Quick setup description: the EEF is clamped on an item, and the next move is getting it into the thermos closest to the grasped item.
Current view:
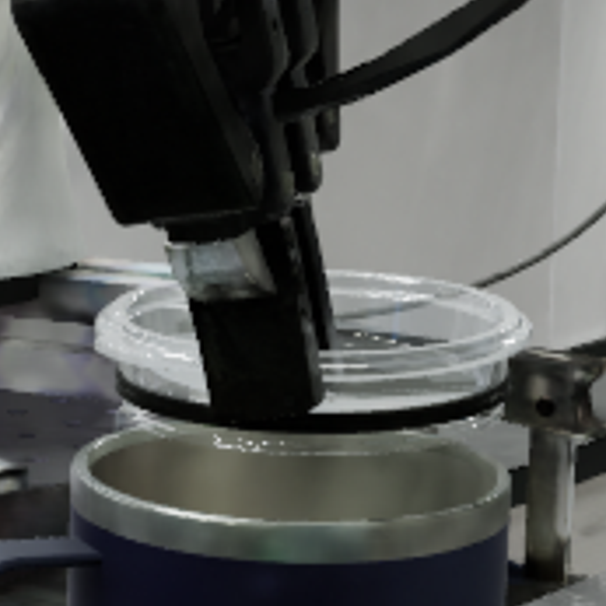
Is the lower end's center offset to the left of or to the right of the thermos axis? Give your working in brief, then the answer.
Lower end at (314, 414), thermos at (293, 466)
Gap along the axis ≈ 6.7 mm
Pushed straight in, it lands at (313, 445)
Its miss has a component of 18.7 px right
Scale that way ≈ 4.85 px/mm
Offset = 18.7 / 4.85 = 3.9 mm
Answer: Right

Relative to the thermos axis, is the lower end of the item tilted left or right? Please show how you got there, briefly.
Lower end at (314, 414)
10 mm back along its center line: (314, 367)
If it were straight, that would be at (316, 367)
The difference has a component of 1.6 px left
At about 4.81 px/mm, that's 1.6 / 4.81 = 0.3 mm
Its top leans asin(0.3 / 10) = 2° that way, so its lower end points right
Answer: Right
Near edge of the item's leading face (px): (312, 461)
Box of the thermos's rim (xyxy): [86, 417, 495, 520]
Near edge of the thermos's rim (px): (290, 520)
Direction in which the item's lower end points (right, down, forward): [-0.03, 0.97, 0.25]
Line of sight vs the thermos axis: 76 deg
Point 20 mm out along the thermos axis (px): (297, 371)
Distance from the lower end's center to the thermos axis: 18.5 mm
